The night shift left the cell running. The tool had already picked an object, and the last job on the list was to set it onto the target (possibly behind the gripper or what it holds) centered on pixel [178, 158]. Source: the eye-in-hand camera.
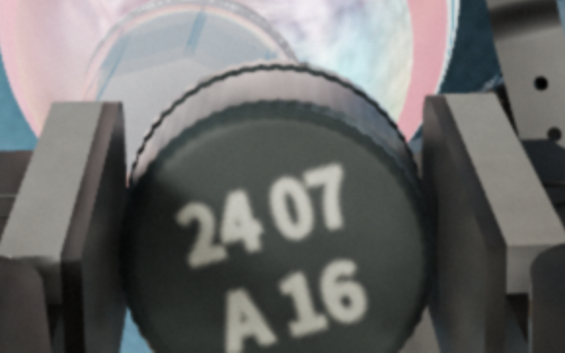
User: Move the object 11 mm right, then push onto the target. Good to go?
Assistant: Not yet. That move goes the wrong way. Swing the object's tail end 3 degrees left and 8 degrees to the far side, pivoting on its leading end. Move the object 11 mm left. Then push it straight on.
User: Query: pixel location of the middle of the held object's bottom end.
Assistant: [274, 203]
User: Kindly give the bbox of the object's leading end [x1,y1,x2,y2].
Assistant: [126, 58, 420, 346]
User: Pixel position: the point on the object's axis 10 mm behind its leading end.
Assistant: [276, 232]
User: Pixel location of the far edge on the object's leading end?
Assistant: [244, 343]
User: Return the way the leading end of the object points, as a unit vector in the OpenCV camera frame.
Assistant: [-0.02, -0.08, 1.00]
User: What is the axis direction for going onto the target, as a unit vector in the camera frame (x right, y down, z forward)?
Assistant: [0.05, -0.21, 0.98]
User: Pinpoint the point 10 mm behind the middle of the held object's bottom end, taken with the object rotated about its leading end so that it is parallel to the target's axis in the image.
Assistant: [268, 245]
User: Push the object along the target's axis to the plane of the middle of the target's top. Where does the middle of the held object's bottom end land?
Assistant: [276, 185]
